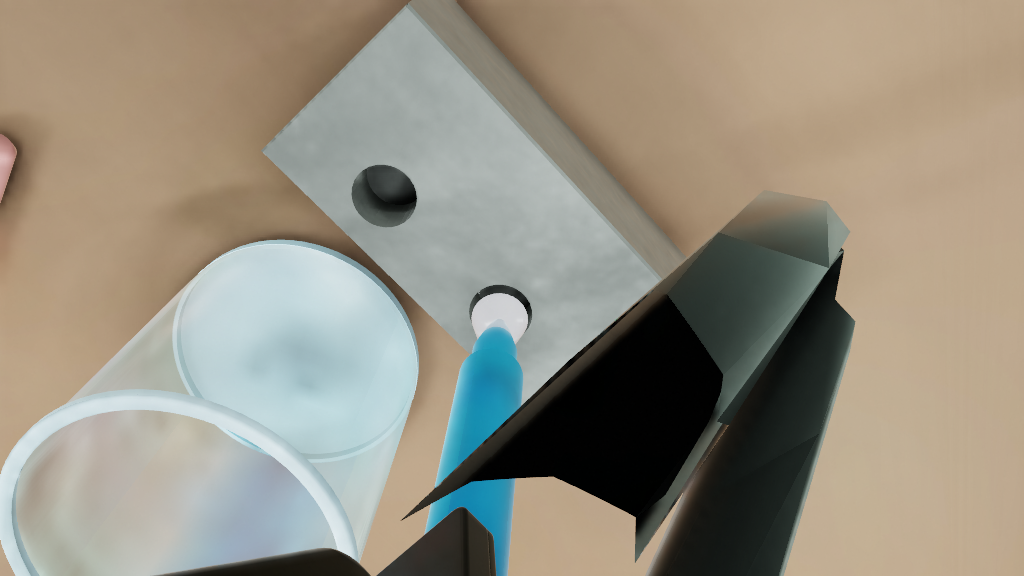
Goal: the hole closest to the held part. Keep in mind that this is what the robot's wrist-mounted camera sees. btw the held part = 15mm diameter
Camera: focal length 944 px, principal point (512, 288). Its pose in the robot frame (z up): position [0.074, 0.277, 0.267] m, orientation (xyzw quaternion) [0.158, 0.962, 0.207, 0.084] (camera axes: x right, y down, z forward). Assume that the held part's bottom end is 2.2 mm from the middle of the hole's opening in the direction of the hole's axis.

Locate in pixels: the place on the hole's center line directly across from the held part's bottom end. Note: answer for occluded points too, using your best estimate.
(499, 317)

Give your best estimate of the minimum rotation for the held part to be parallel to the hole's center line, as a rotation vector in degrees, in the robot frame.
[-2, 4, 0]

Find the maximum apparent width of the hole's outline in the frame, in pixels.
63

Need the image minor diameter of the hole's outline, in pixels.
56

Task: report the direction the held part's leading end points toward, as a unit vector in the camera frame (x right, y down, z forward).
[0.05, -0.38, 0.92]

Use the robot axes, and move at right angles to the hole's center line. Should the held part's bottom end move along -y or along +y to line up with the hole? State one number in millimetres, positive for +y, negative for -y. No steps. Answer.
+0.2

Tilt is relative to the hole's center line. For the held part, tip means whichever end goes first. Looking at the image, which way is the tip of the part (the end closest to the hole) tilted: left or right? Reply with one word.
left

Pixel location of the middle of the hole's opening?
(500, 313)

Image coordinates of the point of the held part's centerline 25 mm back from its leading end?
(494, 358)

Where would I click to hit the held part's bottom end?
(500, 316)

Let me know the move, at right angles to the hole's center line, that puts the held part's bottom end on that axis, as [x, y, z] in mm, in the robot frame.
[0.2, 0.2, 0.0]

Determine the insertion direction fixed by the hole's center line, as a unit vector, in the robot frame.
[0.00, 0.00, -1.00]

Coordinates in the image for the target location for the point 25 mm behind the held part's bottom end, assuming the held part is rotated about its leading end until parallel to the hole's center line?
(489, 362)

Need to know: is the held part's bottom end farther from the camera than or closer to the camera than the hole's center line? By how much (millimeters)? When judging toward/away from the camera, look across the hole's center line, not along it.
0.3 mm closer

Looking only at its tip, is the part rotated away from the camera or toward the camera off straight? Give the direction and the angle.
Away from the camera, 4°

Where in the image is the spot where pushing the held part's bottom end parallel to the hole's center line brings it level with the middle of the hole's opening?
(501, 312)

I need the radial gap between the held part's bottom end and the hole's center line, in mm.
0.3
